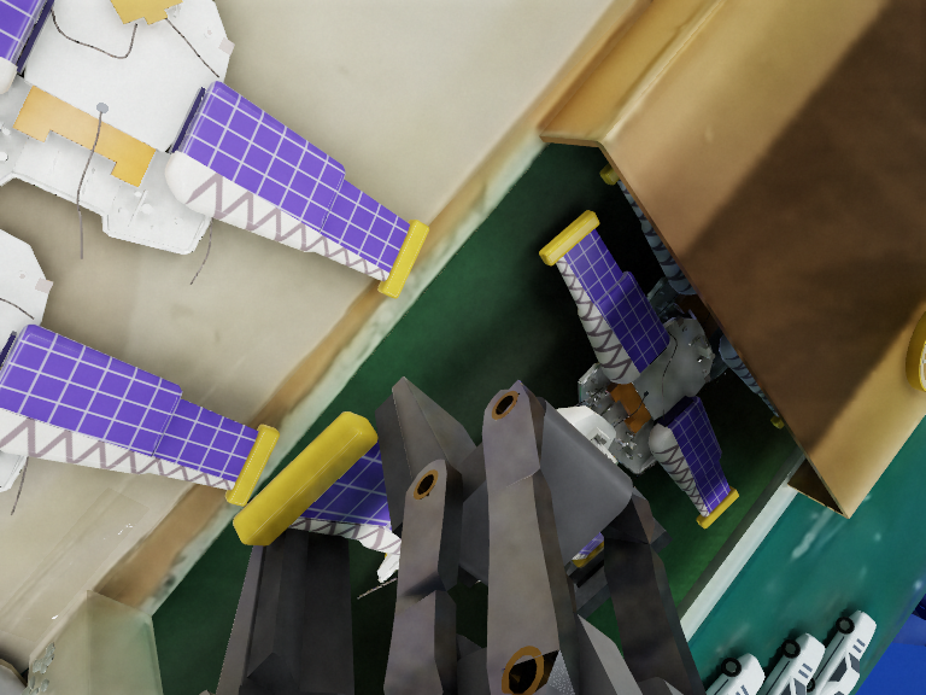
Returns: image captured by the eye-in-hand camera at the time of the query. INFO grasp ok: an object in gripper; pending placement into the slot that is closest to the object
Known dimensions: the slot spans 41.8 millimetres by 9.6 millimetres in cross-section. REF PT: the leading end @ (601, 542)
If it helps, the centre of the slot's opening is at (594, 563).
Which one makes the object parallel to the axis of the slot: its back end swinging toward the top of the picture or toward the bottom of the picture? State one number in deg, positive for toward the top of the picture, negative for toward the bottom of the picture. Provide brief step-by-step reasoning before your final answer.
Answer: Leading end at (601, 542)
50 mm back along its center line: (579, 537)
If it were straight, that would be at (581, 526)
The difference has a component of 10.7 px toward the bottom of the picture
At about 1.86 px/mm, that's 10.7 / 1.86 = 5.8 mm
Its back end leans asin(5.8 / 50) = 7° that way, so its leading end points toward the top of the picture
Answer: 7
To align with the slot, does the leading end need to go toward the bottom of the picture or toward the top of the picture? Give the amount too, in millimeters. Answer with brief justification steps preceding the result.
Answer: Leading end at (601, 542), slot at (594, 563)
Gap along the axis ≈ 15.7 mm
Pushed straight in, it lands at (607, 546)
Its miss has a component of 16.2 px toward the top of the picture
Scale that way ≈ 1.64 px/mm
Offset = 16.2 / 1.64 = 9.9 mm
Answer: down, 9.9 mm
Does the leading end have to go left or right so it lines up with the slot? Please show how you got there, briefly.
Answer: Leading end at (601, 542), slot at (594, 563)
Gap along the axis ≈ 15.7 mm
Pushed straight in, it lands at (607, 546)
Its miss has a component of 14.6 px right
Scale that way ≈ 1.57 px/mm
Offset = 14.6 / 1.57 = 9.3 mm
Answer: left
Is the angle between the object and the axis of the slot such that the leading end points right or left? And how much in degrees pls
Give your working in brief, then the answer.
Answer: Leading end at (601, 542)
50 mm back along its center line: (579, 537)
If it were straight, that would be at (581, 526)
The difference has a component of 3.2 px left
At about 1.79 px/mm, that's 3.2 / 1.79 = 1.8 mm
Its back end leans asin(1.8 / 50) = 2° that way, so its leading end points right
Answer: right, 2°
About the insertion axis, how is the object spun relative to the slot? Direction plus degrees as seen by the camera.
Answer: CW 2°
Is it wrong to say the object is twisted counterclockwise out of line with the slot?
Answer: Yes
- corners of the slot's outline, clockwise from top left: (564, 579), (613, 535), (623, 547), (574, 591)
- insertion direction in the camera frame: [0.39, 0.41, 0.82]
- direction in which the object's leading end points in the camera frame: [0.42, 0.30, 0.85]
